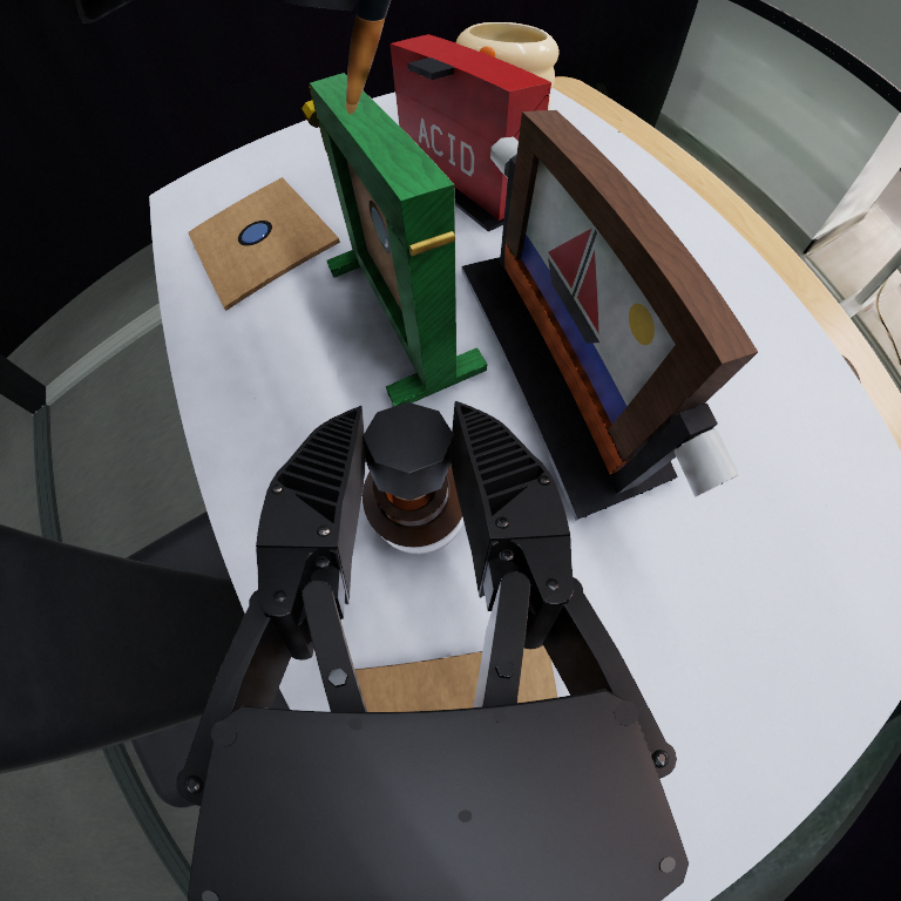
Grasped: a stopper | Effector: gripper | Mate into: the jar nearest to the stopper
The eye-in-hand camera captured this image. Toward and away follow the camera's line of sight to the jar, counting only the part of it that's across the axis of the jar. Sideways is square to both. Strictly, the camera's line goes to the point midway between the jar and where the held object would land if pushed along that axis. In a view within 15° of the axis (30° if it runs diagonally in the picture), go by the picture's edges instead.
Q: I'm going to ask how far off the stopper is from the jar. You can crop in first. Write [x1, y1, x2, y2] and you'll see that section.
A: [350, 410, 510, 570]
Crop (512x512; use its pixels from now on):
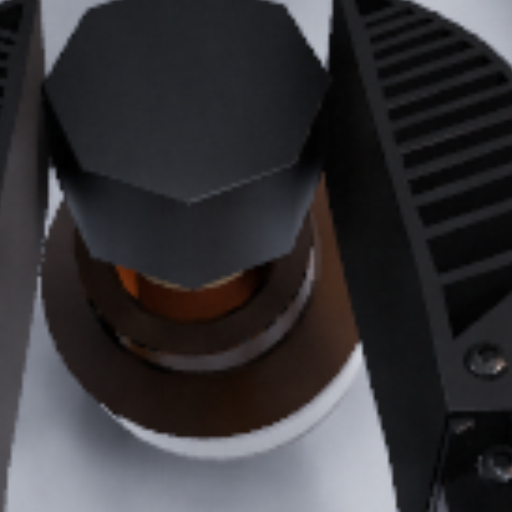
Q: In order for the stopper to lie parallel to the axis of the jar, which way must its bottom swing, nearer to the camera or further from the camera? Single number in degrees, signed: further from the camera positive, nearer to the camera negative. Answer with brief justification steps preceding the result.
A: Bottom at (191, 225)
20 mm back along its center line: (188, 130)
If it were straight, that would be at (172, 177)
The difference has a component of 40.5 px further from the camera
At about 8.24 px/mm, that's 40.5 / 8.24 = 4.9 mm
Its top leans asin(4.9 / 20) = 14° that way, so its bottom points nearer to the camera
Answer: +14
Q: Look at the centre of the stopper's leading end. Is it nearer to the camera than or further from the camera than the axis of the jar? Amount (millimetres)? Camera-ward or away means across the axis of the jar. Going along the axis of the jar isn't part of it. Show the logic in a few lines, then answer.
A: Bottom at (191, 225), jar at (191, 238)
Gap along the axis ≈ 19.8 mm
Pushed straight in, it lands at (206, 264)
Its miss has a component of 29.7 px nearer to the camera
Scale that way ≈ 6.85 px/mm
Offset = 29.7 / 6.85 = 4.3 mm
Answer: 4.3 mm nearer
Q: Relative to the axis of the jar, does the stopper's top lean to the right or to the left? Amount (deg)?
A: 10 deg right
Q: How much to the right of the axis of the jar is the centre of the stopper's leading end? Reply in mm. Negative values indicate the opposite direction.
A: +0.5
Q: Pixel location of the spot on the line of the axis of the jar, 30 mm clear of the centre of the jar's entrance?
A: (165, 171)
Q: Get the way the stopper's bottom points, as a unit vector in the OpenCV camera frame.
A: [-0.06, 0.60, 0.80]
